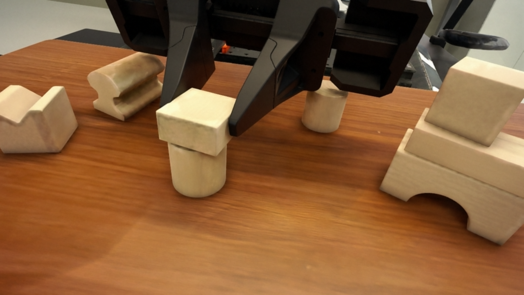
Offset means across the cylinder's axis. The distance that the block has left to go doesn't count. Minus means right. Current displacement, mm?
-3 mm
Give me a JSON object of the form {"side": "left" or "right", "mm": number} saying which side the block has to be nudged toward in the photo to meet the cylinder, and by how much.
{"side": "left", "mm": 3}
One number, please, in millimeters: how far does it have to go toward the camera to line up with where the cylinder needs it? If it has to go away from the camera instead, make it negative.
-3 mm
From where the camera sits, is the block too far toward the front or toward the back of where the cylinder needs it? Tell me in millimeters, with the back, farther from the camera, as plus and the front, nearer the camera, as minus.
-3 mm
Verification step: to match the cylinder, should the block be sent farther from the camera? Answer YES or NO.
YES
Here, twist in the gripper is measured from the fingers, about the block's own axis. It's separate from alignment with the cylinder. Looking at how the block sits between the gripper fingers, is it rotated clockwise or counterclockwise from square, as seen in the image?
Clockwise
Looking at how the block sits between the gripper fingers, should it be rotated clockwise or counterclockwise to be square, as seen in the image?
Counterclockwise
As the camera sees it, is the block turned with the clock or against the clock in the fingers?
with
